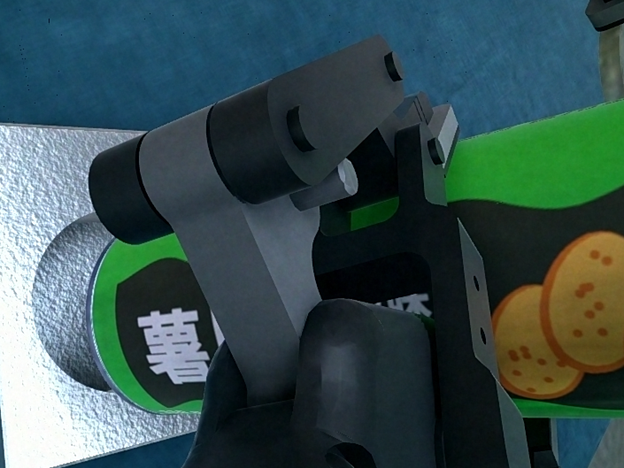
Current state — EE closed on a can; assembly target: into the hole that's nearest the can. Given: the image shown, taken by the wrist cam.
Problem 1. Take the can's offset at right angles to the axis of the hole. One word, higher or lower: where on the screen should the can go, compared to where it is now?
higher

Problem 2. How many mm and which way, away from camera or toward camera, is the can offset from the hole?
1.6 mm away from the camera.

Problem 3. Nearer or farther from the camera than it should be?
farther

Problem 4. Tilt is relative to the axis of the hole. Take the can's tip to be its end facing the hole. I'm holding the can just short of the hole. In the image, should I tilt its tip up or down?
Down

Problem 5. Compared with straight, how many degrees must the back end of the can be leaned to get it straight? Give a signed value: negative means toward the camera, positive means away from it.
-13°

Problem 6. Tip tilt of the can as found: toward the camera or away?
As found, the tip is tilted 13° toward the camera.

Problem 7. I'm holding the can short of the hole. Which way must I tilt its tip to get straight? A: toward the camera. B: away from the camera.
B
